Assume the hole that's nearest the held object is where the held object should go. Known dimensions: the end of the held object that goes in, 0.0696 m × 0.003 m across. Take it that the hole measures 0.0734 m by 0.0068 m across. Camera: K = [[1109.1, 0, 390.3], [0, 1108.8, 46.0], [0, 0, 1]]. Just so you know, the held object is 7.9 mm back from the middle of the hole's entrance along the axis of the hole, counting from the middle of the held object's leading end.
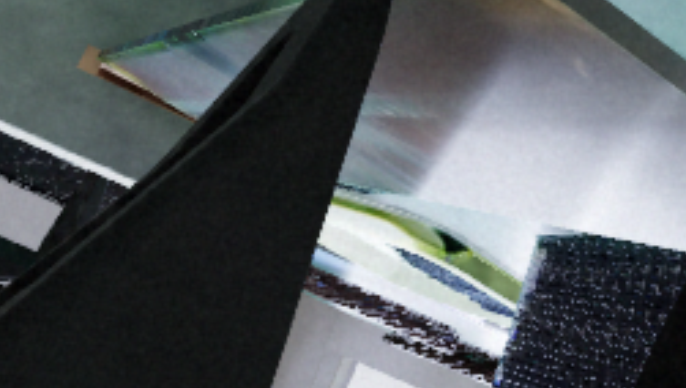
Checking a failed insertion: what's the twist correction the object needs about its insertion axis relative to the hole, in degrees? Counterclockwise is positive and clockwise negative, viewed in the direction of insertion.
7°

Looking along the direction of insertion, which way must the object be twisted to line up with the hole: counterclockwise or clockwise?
counterclockwise

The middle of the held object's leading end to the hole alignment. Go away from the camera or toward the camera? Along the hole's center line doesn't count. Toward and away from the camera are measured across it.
away

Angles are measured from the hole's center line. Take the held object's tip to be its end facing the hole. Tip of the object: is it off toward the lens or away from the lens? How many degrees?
Away from the lens, 5°

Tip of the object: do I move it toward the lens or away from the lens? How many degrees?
Toward the lens, 5°

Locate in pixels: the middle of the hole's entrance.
[201, 113]

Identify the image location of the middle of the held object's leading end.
[191, 112]

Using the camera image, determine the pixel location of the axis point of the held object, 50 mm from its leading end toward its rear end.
[230, 113]

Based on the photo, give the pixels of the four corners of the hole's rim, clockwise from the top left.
[105, 55], [297, 149], [289, 167], [96, 74]

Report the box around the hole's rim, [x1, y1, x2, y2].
[96, 55, 297, 167]

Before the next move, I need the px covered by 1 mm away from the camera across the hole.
2.9

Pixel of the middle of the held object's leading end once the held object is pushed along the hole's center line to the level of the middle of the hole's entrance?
[184, 112]

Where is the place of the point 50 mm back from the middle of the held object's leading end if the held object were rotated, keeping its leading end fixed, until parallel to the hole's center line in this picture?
[245, 111]
